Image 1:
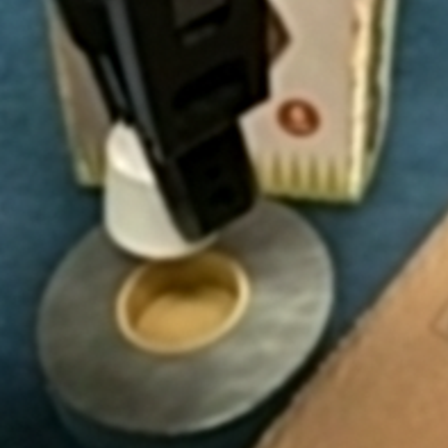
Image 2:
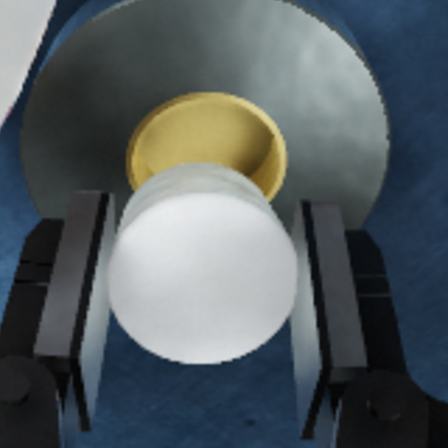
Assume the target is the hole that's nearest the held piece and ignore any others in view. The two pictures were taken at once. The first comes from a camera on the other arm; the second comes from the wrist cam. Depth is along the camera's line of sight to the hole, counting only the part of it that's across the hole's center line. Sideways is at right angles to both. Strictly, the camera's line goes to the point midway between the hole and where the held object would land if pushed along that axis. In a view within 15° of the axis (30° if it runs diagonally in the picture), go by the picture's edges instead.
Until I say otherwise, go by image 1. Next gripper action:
Tilt the held piece's tail end 15° left and 3° to the near side, pivoting on its leading end. Move the held piece 0.7 mm right and 2.4 mm to the near side. Then guide it straight in.
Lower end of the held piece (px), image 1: (163,219)
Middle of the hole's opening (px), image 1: (181,297)
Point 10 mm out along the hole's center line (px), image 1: (176,272)
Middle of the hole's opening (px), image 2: (206,164)
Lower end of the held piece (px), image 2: (197,234)
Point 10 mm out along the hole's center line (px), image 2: (207,188)
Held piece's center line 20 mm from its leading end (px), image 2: (202,276)
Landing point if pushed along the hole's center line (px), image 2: (195,164)
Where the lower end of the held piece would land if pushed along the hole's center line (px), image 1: (178,292)

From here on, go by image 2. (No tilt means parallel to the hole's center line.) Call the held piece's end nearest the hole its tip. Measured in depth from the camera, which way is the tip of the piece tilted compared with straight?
Away from the camera

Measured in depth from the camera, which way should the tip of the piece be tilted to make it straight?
Toward the camera

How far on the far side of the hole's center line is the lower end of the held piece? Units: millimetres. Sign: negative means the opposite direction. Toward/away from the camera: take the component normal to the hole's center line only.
-0.2
